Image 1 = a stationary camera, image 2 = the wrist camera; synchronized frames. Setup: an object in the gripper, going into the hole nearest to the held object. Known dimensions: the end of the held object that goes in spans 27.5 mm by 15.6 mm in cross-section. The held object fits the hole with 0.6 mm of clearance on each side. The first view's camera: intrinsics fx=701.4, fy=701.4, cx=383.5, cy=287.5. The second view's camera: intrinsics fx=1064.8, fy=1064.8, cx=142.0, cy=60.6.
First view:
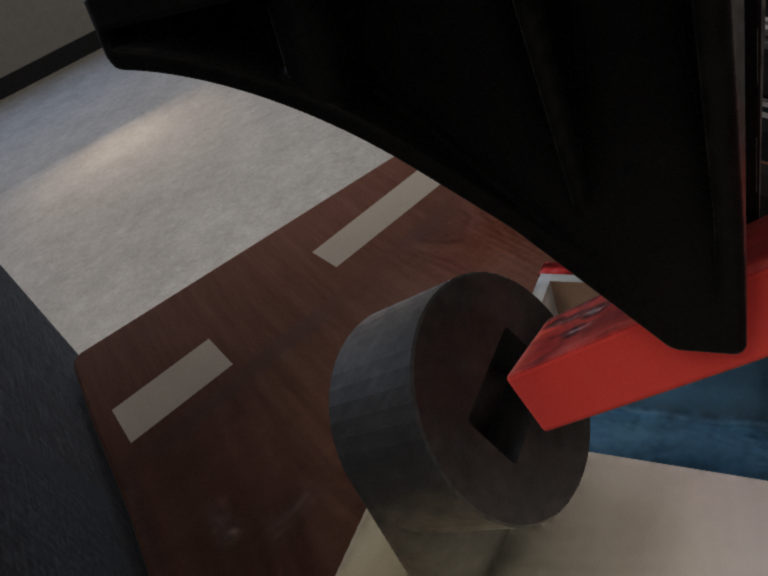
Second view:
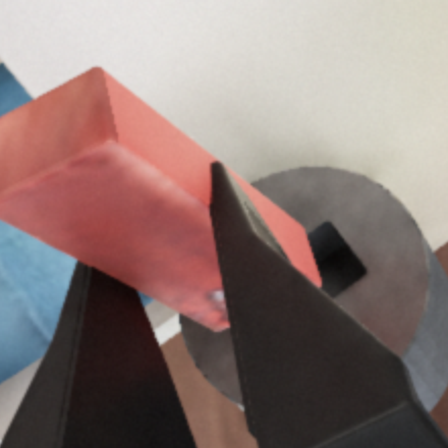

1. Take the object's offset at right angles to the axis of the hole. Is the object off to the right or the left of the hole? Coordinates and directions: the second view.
It's off to the left.

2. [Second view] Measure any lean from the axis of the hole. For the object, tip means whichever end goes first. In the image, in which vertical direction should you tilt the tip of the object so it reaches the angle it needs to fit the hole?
Down

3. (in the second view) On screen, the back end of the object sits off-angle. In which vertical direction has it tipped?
Down

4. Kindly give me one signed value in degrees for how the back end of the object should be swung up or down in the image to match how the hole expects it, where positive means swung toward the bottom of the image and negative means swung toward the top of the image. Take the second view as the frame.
-5°

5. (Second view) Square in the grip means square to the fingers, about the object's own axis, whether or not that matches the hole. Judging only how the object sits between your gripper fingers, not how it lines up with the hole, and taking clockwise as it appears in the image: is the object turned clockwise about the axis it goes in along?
Yes

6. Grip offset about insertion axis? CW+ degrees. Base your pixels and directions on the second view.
+5°

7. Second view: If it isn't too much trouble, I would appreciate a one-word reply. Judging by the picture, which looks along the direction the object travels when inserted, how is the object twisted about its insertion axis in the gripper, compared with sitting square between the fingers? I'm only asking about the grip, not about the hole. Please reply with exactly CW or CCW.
CW

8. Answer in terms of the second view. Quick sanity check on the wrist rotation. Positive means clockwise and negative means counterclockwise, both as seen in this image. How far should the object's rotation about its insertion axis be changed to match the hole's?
-17°

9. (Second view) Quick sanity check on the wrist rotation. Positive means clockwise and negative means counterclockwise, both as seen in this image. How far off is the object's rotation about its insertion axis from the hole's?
17°

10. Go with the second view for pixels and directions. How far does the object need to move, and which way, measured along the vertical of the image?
1 mm toward the top

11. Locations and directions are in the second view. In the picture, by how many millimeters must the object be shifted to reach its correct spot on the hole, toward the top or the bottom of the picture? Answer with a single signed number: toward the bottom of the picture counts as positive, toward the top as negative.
-1 mm

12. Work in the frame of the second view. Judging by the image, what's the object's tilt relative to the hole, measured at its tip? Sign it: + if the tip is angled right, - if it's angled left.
5°
